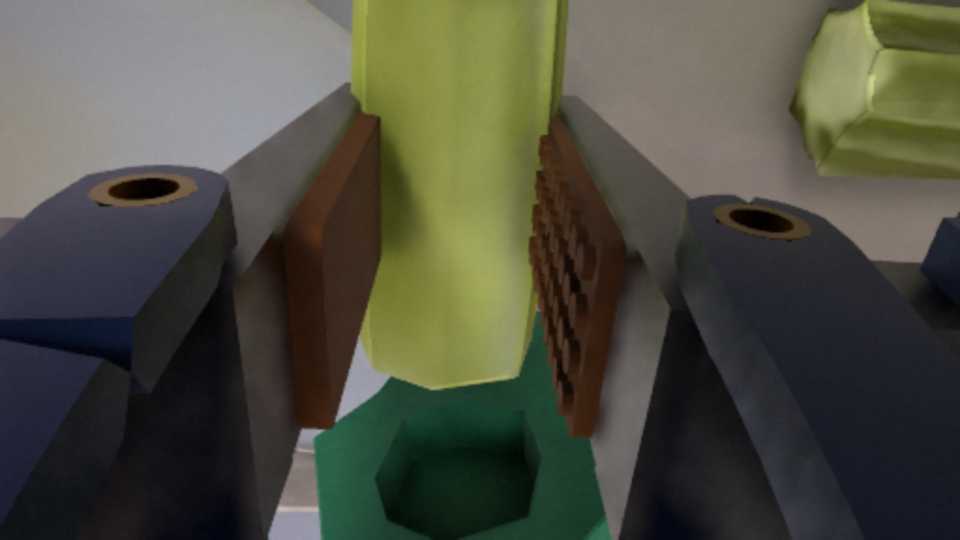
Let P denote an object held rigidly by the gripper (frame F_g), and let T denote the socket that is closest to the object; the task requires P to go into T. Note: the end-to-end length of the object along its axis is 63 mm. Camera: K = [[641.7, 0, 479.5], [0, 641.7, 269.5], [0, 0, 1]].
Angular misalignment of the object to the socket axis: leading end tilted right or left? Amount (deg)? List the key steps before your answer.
Leading end at (447, 344)
50 mm back along its center line: (465, 42)
If it were straight, that would be at (419, 60)
The difference has a component of 49.6 px right
At about 7.43 px/mm, that's 49.6 / 7.43 = 6.7 mm
Its back end leans asin(6.7 / 50) = 8° that way, so its leading end points left
Answer: 8° left
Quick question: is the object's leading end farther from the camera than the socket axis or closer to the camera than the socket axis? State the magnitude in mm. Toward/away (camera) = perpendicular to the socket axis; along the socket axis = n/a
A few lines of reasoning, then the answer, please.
Leading end at (447, 344), socket at (459, 465)
Gap along the axis ≈ 31.1 mm
Pushed straight in, it lands at (458, 454)
Its miss has a component of 11.3 px farther from the camera
Scale that way ≈ 4.15 px/mm
Offset = 11.3 / 4.15 = 2.7 mm
Answer: 2.7 mm farther
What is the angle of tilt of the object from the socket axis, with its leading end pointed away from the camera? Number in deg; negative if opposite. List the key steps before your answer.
If it were straight, the object would be seen about 46° from end-on
It's seen about 58° from end-on
Its back end leans 58 - 46 = 12° farther from the camera, so its leading end points closer to the camera
Answer: -12
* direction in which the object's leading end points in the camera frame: [-0.07, 0.90, 0.42]
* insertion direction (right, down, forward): [0.04, 0.79, 0.61]
